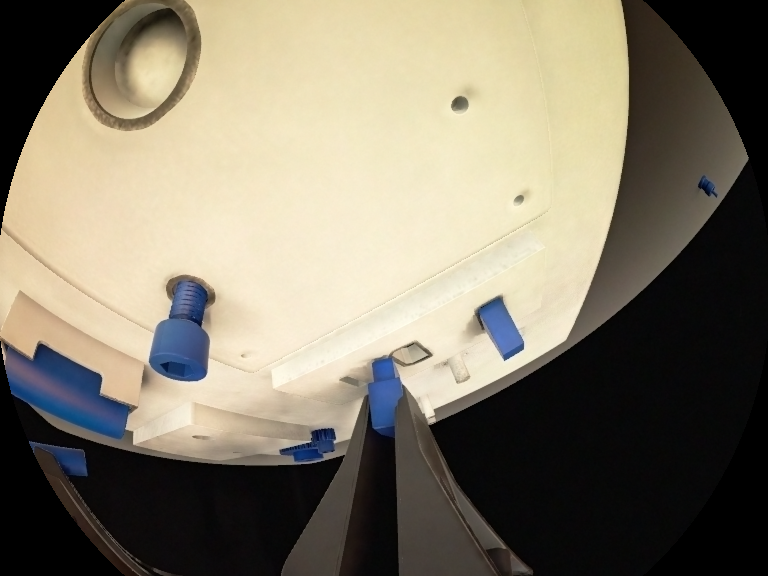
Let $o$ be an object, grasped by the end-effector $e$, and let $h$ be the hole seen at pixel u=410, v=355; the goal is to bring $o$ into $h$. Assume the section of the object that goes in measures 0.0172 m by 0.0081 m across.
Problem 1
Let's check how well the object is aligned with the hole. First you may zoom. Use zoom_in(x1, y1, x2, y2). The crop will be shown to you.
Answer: zoom_in(300, 260, 490, 450)
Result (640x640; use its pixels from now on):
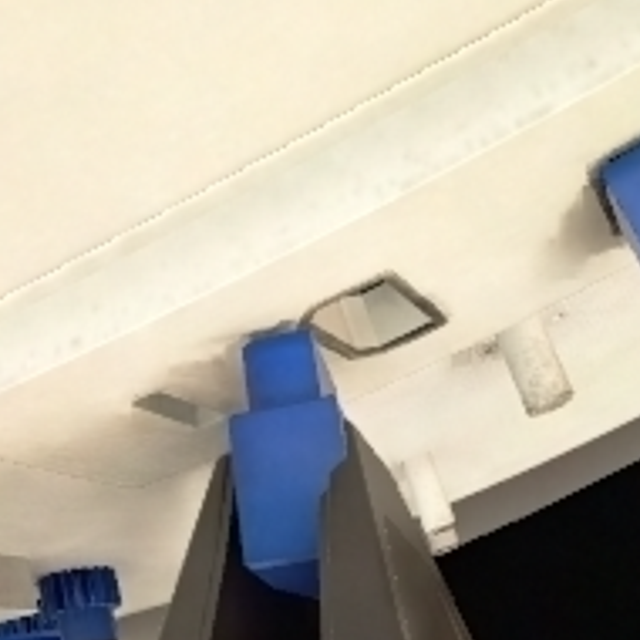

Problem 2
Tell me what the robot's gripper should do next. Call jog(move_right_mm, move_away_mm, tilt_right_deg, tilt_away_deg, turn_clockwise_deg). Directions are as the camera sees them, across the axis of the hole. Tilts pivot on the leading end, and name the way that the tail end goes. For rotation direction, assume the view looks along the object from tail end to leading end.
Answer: jog(11.0, 1.9, 7, 6, -16)

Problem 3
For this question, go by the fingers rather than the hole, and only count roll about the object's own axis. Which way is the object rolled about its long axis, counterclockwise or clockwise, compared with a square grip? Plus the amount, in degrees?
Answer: Clockwise, 16°

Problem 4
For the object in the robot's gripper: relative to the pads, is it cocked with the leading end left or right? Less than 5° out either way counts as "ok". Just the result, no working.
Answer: ok
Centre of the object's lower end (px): [290, 367]
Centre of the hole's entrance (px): [372, 322]
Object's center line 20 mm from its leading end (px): [314, 527]
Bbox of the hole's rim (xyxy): [308, 281, 436, 352]
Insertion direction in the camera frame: [-0.26, -0.75, 0.61]
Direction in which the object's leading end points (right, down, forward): [-0.13, -0.72, 0.69]
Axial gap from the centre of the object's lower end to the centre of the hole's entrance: 3 mm
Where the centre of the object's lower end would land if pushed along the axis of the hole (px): [283, 344]
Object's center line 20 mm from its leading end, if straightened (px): [338, 526]
